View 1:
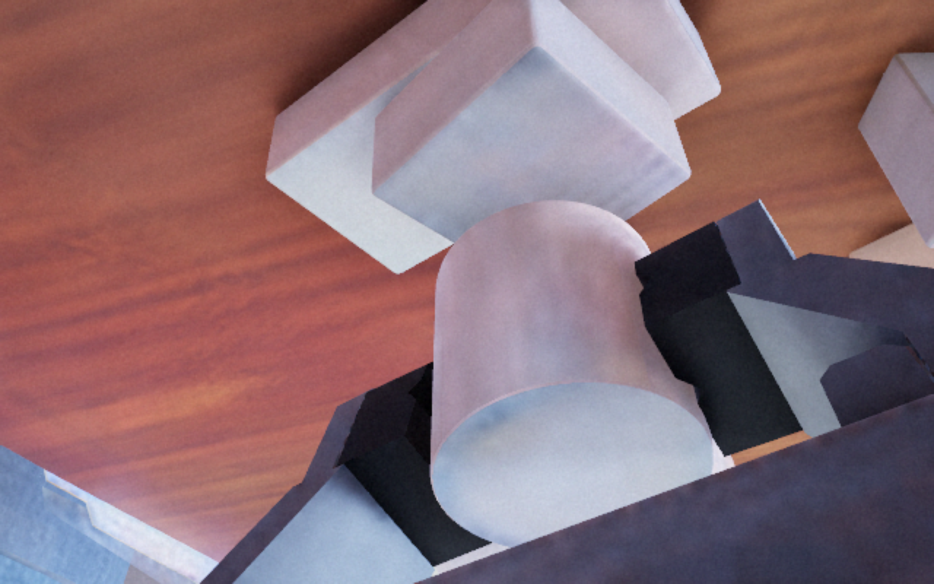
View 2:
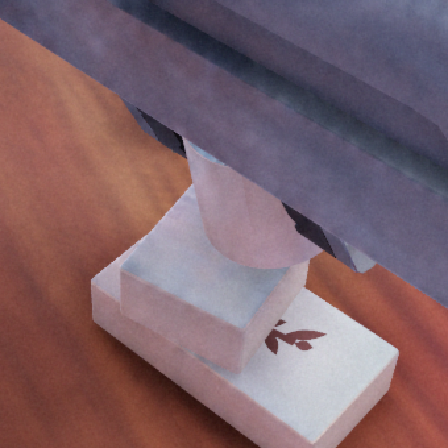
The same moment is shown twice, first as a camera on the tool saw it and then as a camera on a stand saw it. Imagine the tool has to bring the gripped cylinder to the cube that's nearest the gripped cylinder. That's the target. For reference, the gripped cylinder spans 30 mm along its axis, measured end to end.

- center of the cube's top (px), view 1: (531, 185)
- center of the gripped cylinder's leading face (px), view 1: (544, 290)
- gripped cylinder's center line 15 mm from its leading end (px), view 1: (556, 373)
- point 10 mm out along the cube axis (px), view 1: (539, 243)
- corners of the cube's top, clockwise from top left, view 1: (365, 194), (537, 38), (697, 176), (527, 289)
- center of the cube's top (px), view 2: (217, 251)
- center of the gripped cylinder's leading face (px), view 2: (273, 211)
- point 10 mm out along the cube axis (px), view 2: (220, 218)
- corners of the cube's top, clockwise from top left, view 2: (194, 179), (316, 235), (244, 332), (116, 267)
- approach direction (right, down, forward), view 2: [-0.03, 0.67, 0.75]
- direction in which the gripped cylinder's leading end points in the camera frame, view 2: [0.16, 0.61, 0.78]
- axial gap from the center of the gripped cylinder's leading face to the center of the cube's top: 8.0 mm
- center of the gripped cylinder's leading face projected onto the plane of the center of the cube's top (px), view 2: (269, 238)
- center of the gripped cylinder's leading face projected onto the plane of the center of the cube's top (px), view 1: (538, 245)
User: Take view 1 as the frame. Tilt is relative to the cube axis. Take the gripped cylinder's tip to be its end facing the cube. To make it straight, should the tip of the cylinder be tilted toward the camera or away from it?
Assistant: The tip should be tilted 11° toward the camera.
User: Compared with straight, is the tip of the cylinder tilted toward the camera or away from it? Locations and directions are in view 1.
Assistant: The tip is tilted 11° away from the camera.
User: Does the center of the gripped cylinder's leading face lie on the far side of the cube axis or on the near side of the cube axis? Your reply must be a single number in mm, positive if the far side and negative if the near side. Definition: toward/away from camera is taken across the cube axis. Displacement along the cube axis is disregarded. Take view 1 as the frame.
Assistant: 11.6
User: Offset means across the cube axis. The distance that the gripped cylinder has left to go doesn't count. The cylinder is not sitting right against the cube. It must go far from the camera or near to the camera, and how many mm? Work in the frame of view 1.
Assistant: Near to the camera, by 11.6 mm.
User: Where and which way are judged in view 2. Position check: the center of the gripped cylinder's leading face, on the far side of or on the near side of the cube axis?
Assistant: far side
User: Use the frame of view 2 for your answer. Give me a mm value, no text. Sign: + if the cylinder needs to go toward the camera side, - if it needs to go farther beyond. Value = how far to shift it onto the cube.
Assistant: 5.1
